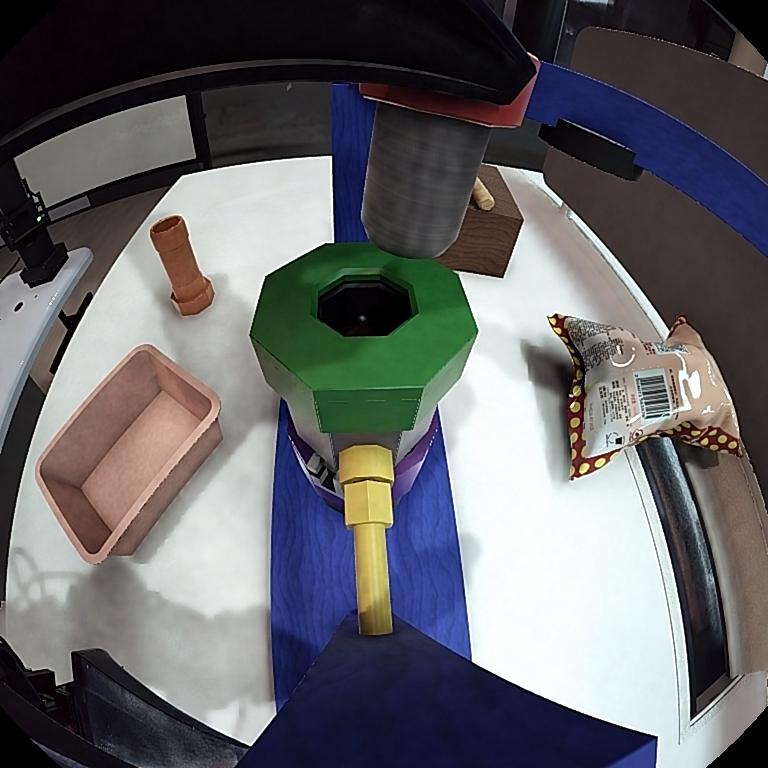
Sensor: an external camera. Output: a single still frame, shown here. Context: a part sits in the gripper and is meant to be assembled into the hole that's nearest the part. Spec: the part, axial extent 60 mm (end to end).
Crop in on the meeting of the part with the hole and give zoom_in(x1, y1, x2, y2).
zoom_in(170, 70, 510, 410)
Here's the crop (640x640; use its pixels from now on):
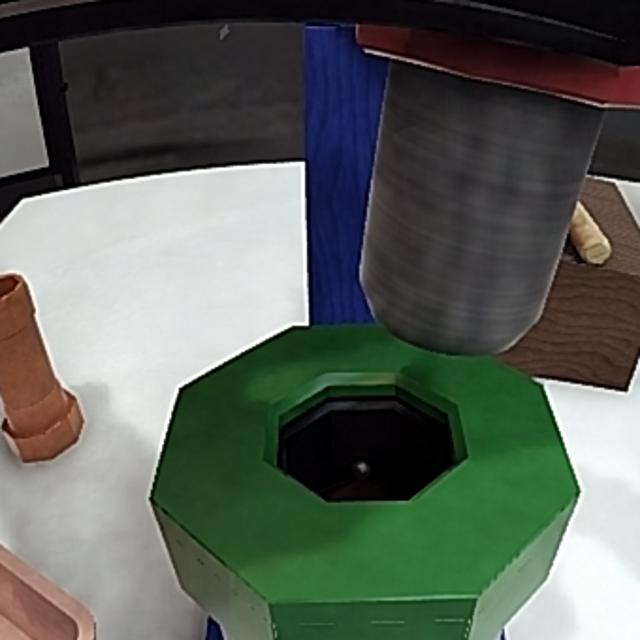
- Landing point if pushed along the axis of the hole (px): (433, 414)

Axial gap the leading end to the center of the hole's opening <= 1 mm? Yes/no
No
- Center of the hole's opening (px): (365, 429)

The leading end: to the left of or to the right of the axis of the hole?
Right

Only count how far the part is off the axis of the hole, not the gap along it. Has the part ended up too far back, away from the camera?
Yes

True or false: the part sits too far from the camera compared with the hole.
True
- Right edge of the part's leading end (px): (521, 329)
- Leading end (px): (445, 316)
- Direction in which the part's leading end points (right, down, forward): [-0.15, 0.57, 0.81]

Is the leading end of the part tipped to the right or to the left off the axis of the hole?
Left
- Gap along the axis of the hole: 18.3 mm
